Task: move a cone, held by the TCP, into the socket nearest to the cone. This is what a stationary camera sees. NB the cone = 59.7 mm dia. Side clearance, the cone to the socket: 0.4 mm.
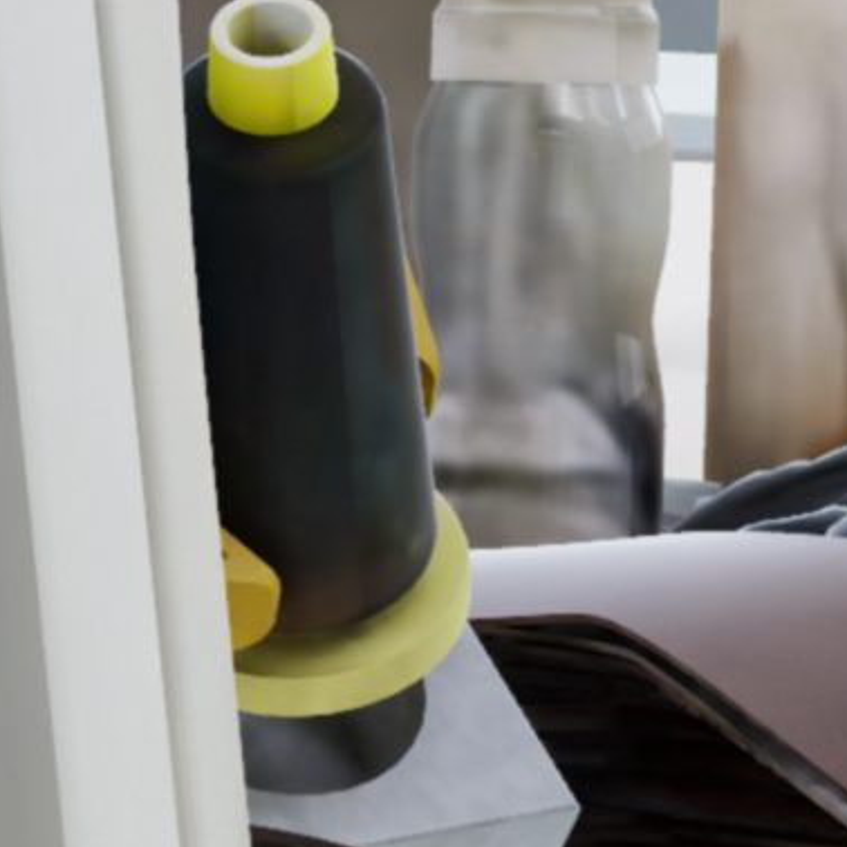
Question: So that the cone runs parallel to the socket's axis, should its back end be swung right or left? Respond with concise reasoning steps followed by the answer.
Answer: Leading end at (298, 597)
50 mm back along its center line: (287, 383)
If it were straight, that would be at (382, 401)
The difference has a component of 94.4 px left
At about 5.88 px/mm, that's 94.4 / 5.88 = 16.1 mm
Its back end leans asin(16.1 / 50) = 19° that way, so its leading end points right
Answer: right

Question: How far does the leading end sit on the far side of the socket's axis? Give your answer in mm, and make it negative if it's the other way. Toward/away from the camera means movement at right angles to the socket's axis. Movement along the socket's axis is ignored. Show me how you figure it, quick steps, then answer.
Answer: Leading end at (298, 597), socket at (260, 663)
Gap along the axis ≈ 16.2 mm
Pushed straight in, it lands at (271, 658)
Its miss has a component of 8.8 px away from the camera
Scale that way ≈ 3.96 px/mm
Offset = 8.8 / 3.96 = 2.2 mm
Answer: 2.2
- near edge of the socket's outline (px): (212, 775)
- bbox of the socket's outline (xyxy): [94, 535, 424, 794]
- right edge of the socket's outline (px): (420, 732)
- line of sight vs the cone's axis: 47°
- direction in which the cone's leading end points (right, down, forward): [0.05, 0.73, 0.69]
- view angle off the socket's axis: 46°
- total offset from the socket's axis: 2.7 mm
